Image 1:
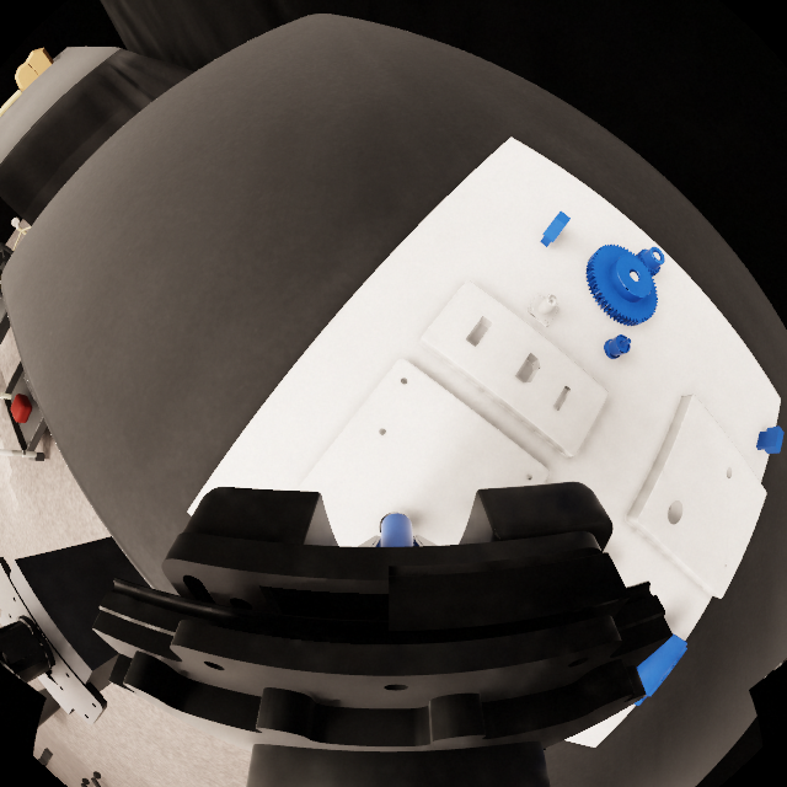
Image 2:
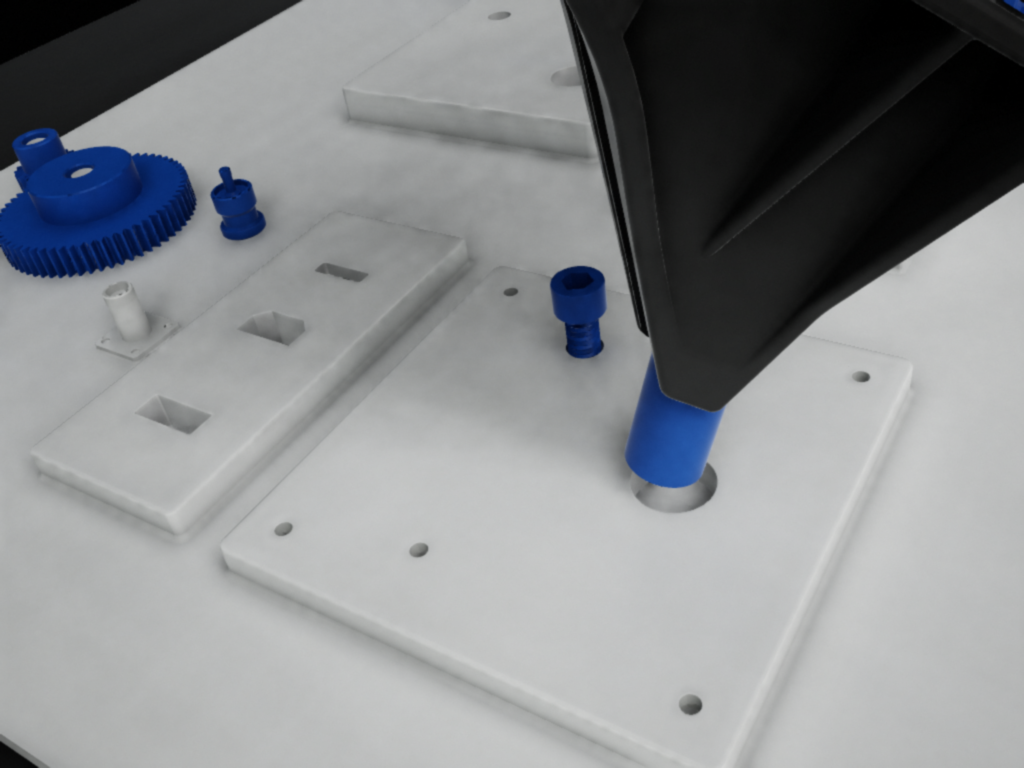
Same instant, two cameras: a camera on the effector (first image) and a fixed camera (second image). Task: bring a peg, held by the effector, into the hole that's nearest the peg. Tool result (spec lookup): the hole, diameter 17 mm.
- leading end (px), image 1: [396, 526]
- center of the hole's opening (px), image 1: [395, 527]
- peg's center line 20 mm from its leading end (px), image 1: [397, 545]
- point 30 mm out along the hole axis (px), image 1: [396, 540]
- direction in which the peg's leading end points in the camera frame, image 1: [0.00, -0.10, 0.99]
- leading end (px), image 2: [663, 460]
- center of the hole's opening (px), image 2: [673, 480]
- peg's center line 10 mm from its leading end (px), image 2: [675, 423]
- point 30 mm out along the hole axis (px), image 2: [668, 365]
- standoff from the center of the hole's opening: 5.4 mm
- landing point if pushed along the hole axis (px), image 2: [664, 479]
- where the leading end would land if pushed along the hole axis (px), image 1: [396, 524]
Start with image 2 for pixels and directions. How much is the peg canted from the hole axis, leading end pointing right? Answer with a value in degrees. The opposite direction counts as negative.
-15
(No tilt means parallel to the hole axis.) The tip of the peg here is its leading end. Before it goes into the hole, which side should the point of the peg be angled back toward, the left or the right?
It should be angled back toward the right.
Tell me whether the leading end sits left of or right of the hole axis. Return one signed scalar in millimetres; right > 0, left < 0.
-1.8
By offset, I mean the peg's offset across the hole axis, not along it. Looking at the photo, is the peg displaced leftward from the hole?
Yes
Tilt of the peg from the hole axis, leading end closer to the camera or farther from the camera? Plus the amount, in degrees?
closer, 2 deg
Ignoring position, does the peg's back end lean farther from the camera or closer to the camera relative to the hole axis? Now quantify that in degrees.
farther, 2 deg
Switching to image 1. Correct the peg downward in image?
Yes
